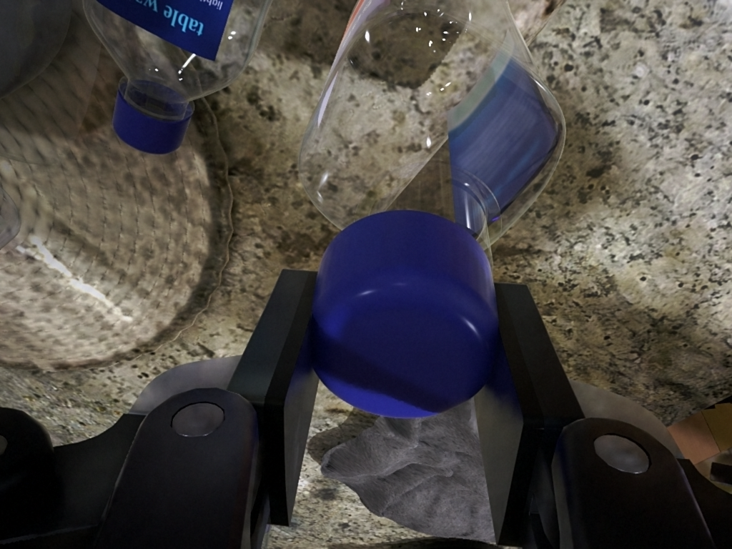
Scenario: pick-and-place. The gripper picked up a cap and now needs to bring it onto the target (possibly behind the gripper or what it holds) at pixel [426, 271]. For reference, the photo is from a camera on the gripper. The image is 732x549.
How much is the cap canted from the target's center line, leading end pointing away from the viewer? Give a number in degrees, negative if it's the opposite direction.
4

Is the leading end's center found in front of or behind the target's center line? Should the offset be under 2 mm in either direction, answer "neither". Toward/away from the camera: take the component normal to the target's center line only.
in front
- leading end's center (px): (403, 284)
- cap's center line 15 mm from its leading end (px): (401, 341)
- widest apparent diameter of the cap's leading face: 173 px
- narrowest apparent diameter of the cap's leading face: 138 px
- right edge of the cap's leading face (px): (491, 286)
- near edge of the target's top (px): (428, 216)
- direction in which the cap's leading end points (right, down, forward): [0.08, -0.59, 0.81]
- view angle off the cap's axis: 37 degrees
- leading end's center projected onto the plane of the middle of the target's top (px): (405, 258)
